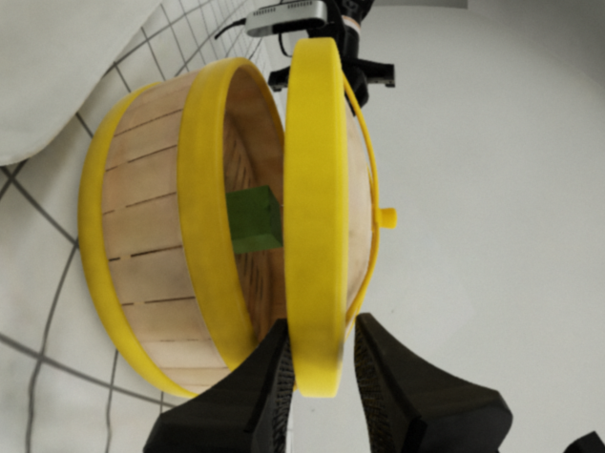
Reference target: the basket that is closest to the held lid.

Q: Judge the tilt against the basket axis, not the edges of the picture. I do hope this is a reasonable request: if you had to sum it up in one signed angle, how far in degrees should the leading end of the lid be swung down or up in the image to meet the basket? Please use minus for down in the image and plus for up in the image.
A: -8°
